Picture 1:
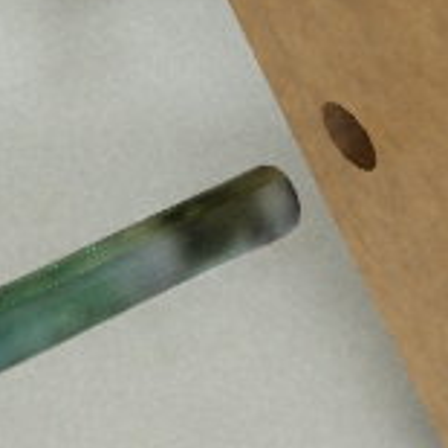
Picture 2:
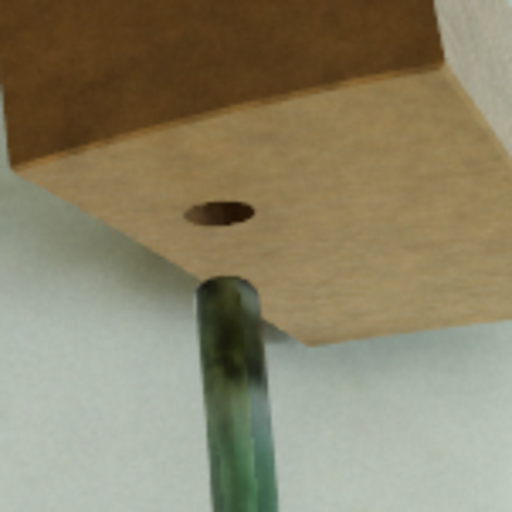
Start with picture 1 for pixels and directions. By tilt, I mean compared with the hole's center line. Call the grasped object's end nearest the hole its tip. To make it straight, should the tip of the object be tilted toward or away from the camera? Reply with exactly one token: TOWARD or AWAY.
TOWARD

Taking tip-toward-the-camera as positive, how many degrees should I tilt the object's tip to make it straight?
8 degrees

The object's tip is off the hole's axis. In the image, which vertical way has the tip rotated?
Down

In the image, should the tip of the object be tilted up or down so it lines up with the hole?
up

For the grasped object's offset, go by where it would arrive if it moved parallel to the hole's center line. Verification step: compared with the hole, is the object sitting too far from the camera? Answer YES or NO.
YES

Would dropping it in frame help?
No
